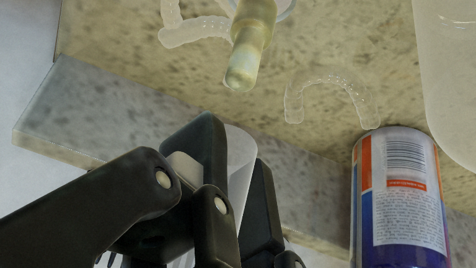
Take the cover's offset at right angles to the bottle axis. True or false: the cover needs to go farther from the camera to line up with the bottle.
True
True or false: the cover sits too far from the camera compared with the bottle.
False
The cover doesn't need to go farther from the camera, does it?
Yes, it does.
